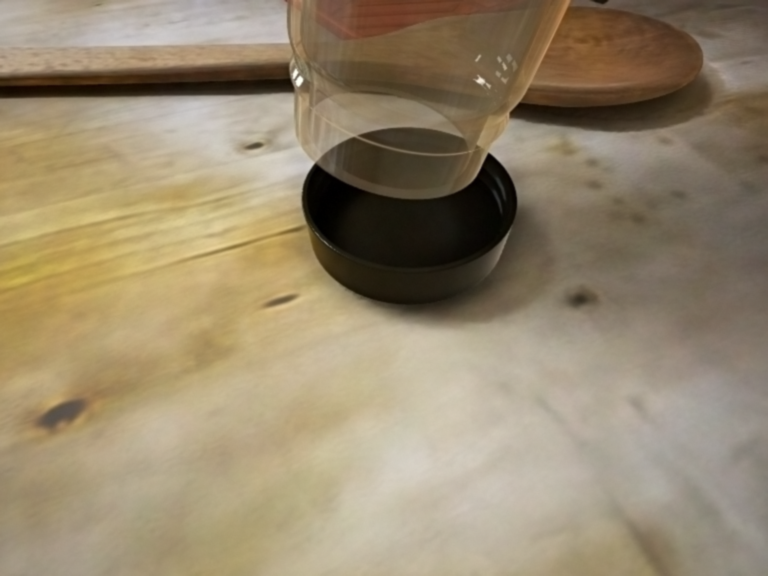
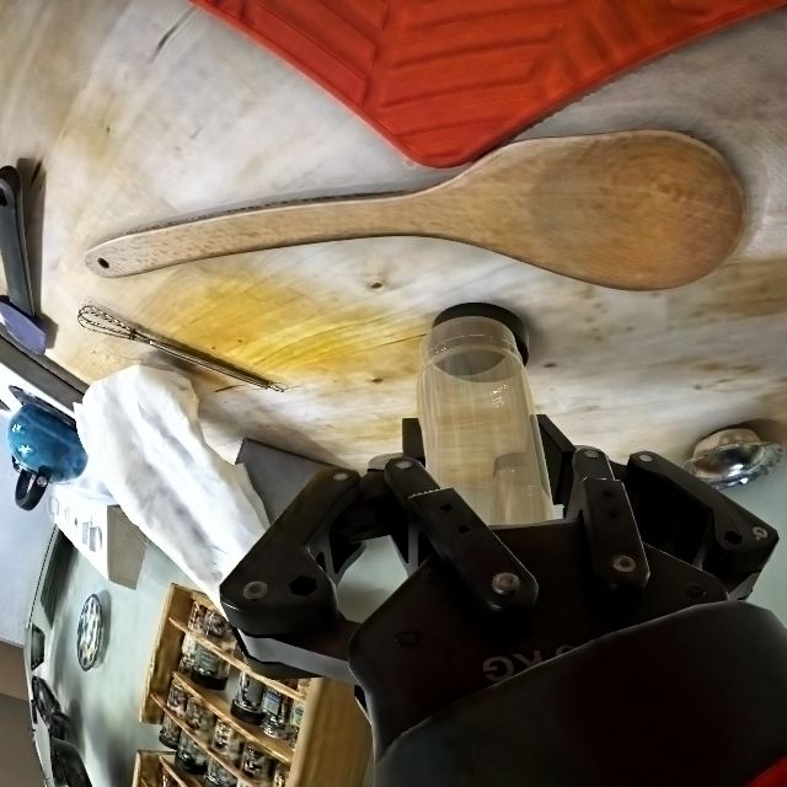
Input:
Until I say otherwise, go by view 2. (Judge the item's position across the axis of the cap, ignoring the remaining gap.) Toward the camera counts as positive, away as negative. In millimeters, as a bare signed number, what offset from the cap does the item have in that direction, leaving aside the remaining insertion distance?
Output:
11
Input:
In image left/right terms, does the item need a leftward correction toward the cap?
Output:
No
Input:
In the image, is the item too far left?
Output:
Yes
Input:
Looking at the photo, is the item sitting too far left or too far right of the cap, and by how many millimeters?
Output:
Too far left, 5 mm
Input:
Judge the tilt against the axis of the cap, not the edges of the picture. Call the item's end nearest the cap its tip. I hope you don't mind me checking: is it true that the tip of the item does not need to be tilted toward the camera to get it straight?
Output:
No
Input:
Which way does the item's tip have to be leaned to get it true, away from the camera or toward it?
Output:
Toward
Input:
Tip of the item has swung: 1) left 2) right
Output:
1
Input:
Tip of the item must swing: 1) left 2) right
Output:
2
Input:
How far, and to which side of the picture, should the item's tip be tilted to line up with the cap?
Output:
12° to the right
